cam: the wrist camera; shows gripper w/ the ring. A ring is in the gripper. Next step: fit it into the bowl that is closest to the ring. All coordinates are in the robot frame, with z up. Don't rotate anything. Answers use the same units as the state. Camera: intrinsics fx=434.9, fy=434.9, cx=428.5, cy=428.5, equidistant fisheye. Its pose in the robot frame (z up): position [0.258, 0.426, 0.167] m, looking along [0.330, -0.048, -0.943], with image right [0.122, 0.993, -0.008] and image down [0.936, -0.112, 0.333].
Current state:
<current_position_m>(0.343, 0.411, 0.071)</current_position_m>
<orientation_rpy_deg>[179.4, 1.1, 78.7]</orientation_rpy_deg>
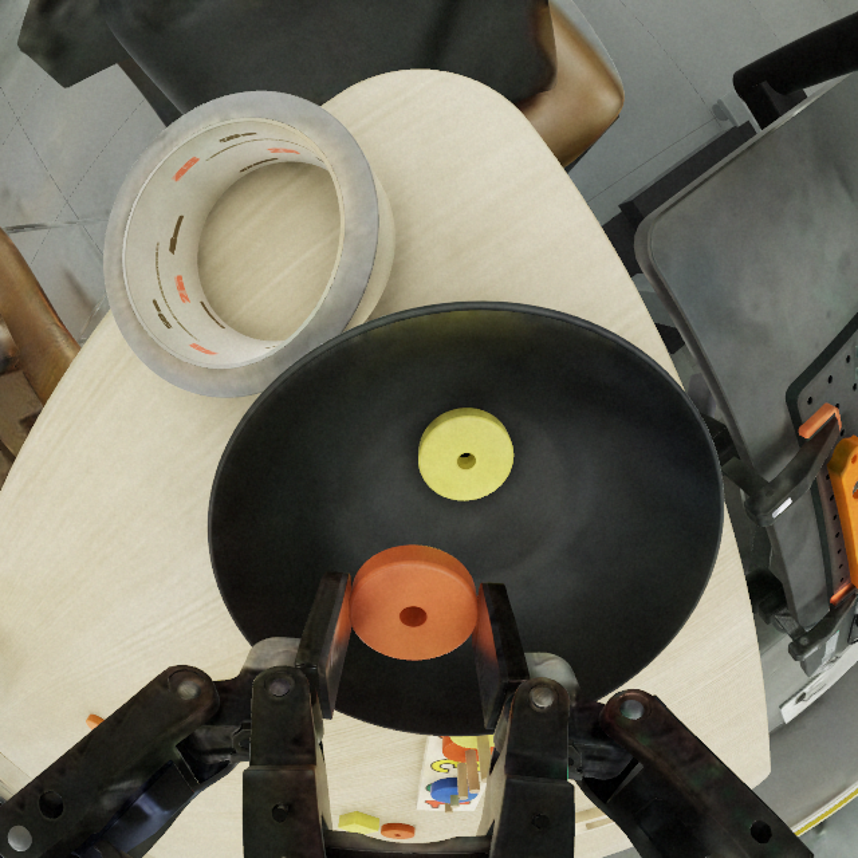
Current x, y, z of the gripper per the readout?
(0.343, 0.411, 0.071)
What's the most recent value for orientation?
[179.4, 1.1, 78.7]
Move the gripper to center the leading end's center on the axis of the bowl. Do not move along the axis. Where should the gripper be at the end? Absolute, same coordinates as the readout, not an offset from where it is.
(0.348, 0.430, 0.071)
